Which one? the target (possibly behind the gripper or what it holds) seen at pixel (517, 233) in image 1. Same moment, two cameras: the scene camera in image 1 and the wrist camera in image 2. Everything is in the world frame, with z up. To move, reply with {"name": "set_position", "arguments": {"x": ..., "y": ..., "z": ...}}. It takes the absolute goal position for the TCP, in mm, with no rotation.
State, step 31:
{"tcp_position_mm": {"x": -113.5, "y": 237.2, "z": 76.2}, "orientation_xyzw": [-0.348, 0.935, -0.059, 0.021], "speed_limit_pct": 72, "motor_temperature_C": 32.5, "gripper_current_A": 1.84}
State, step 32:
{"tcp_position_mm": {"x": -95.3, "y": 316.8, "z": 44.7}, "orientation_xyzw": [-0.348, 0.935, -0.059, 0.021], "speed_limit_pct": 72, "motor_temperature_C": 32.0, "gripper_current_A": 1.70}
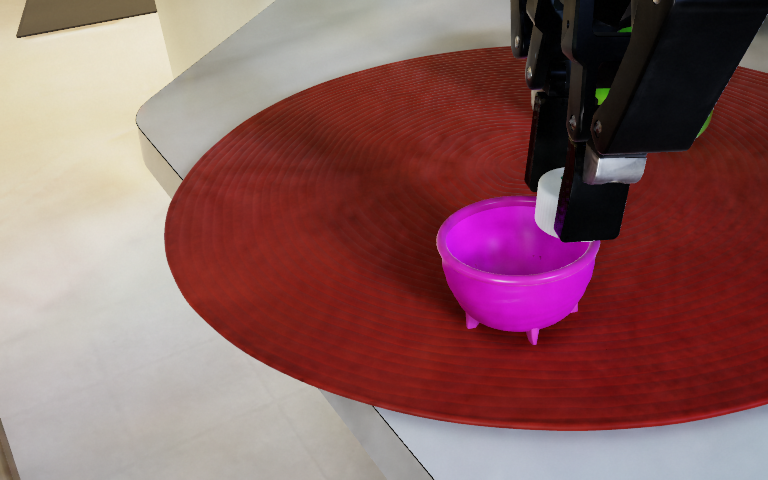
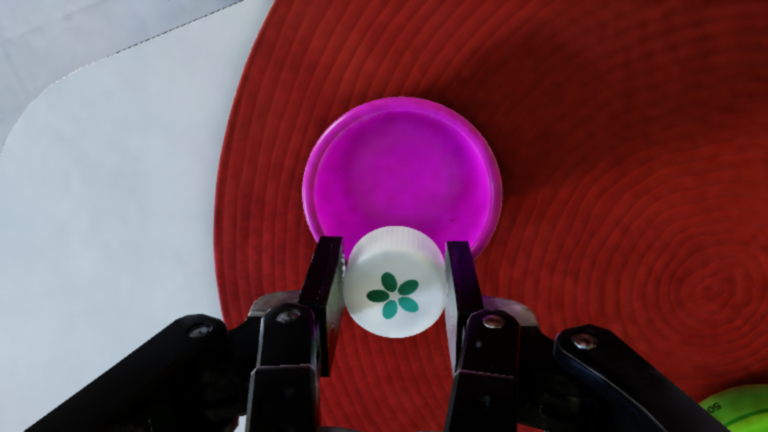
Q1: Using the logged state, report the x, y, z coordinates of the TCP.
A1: {"x": -95.3, "y": 316.8, "z": 44.7}
